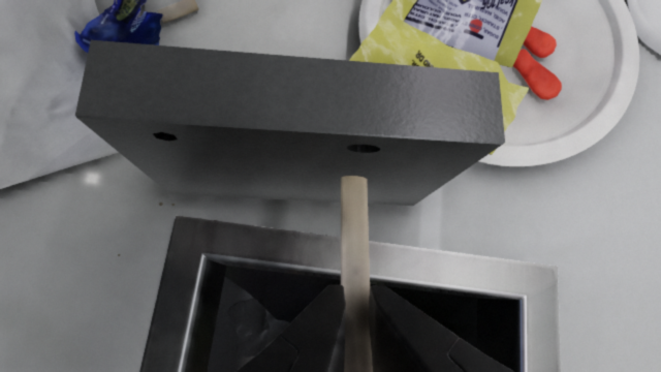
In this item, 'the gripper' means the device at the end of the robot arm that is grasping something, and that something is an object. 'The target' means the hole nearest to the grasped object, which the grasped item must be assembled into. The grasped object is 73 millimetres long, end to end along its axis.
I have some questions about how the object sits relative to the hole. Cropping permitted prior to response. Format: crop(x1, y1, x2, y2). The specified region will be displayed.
crop(290, 130, 450, 290)
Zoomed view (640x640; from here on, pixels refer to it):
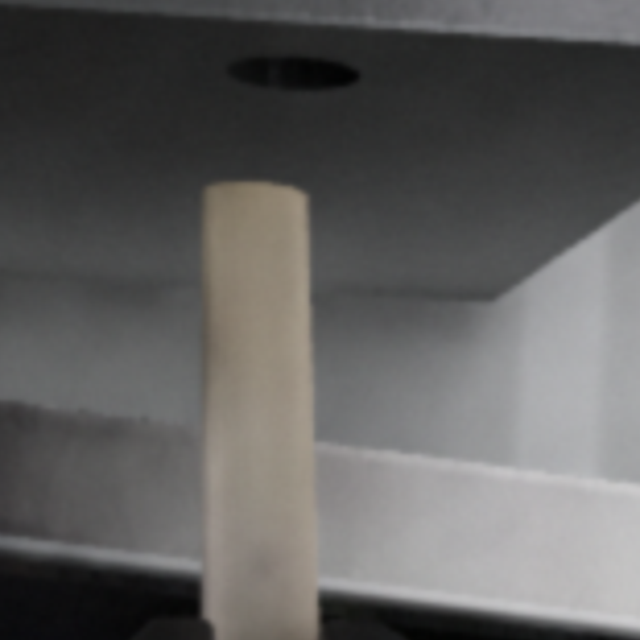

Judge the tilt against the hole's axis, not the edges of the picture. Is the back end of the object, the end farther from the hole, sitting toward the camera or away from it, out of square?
Toward the camera

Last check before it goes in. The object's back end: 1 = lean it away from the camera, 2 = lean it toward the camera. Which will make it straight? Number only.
1

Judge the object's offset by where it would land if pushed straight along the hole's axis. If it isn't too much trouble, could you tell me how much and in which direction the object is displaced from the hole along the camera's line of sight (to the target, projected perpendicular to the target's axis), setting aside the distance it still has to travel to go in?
2.7 mm away from the camera
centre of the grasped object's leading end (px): (254, 195)
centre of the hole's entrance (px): (293, 73)
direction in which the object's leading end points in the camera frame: [0.01, -0.93, 0.38]
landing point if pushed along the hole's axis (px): (255, 85)
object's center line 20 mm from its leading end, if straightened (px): (251, 453)
